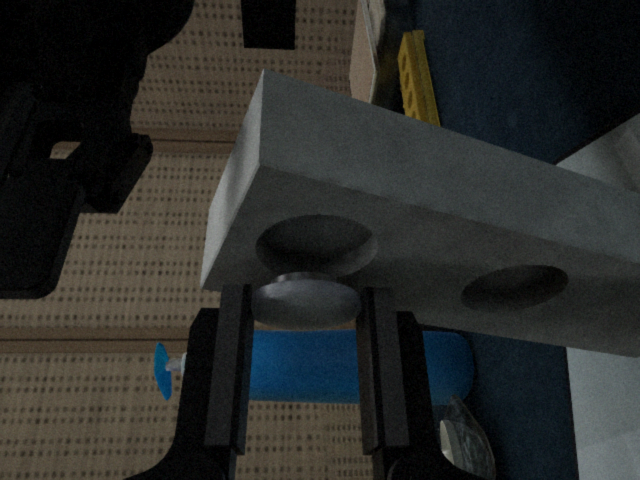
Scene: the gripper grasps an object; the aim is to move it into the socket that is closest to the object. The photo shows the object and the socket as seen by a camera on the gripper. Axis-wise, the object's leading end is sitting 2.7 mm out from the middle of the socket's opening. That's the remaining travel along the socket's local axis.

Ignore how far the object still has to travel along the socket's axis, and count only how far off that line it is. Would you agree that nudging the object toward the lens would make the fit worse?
No
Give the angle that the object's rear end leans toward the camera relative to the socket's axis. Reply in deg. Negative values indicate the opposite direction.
-6
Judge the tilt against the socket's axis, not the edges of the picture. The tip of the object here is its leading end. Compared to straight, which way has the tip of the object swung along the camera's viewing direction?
Toward the camera
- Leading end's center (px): [304, 285]
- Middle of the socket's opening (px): [316, 250]
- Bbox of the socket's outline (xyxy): [255, 214, 377, 279]
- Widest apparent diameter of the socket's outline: 122 px
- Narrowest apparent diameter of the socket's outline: 65 px
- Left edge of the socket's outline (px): [255, 251]
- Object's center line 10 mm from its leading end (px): [304, 321]
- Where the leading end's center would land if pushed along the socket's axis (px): [304, 277]
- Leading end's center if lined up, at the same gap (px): [316, 259]
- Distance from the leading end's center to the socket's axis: 14.0 mm
